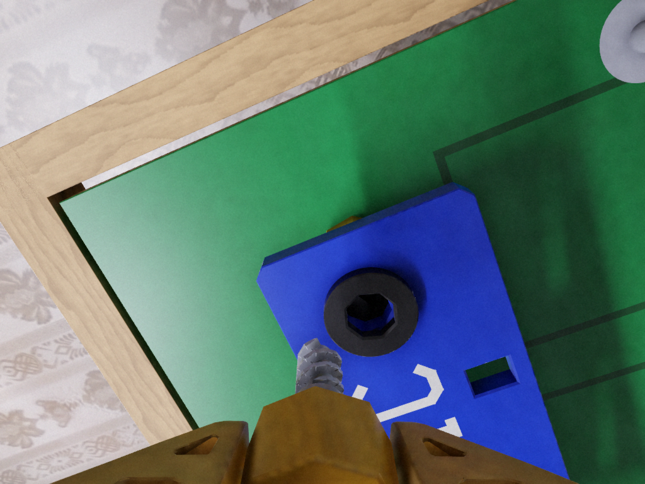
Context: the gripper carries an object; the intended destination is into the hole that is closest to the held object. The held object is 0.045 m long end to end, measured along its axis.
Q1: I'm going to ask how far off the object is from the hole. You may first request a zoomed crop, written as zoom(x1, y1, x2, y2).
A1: zoom(180, 204, 460, 484)
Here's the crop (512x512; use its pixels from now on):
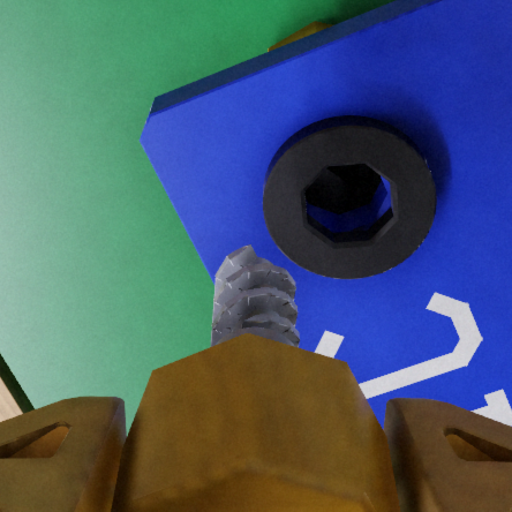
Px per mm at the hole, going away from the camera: 6.4
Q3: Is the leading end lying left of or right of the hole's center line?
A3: Left
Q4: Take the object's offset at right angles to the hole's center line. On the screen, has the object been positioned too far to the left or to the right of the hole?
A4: It has been positioned too far to the left.
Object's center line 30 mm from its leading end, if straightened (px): (249, 449)
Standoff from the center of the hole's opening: 0.0109 m
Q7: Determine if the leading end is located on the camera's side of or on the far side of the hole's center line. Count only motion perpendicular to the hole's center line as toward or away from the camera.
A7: Far side
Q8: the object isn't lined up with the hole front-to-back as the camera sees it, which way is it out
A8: back, away from the camera
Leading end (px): (254, 275)
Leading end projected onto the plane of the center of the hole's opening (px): (256, 231)
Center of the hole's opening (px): (349, 205)
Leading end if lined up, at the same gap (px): (356, 247)
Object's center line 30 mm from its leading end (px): (254, 451)
